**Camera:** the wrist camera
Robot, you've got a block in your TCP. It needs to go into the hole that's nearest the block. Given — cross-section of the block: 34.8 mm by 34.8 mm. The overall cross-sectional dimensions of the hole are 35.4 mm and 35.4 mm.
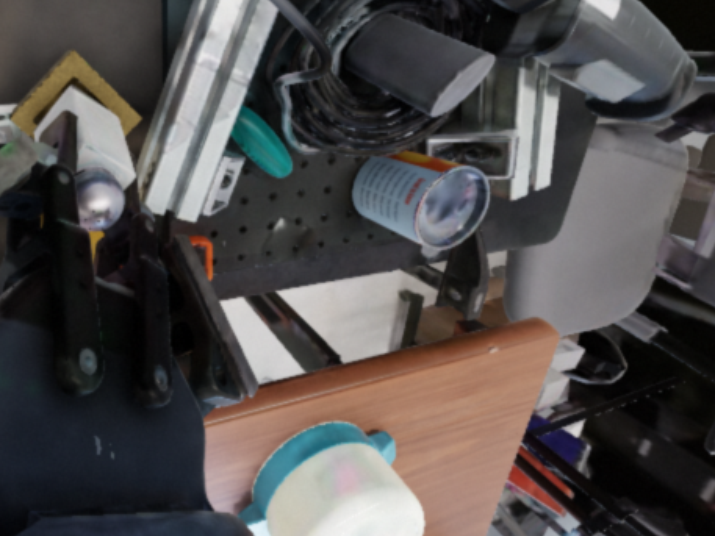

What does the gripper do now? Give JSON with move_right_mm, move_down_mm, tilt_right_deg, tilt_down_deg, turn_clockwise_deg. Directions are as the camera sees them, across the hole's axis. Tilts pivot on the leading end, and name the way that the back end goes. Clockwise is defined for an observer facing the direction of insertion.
{"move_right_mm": 0.3, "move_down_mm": -1.0, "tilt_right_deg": 0, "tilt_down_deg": -16, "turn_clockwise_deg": 6}
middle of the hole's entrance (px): (75, 119)
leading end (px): (76, 123)
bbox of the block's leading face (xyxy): [32, 82, 119, 160]
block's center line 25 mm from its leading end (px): (81, 146)
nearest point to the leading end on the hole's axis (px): (77, 122)
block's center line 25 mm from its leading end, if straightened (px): (82, 133)
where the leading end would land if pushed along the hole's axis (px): (75, 121)
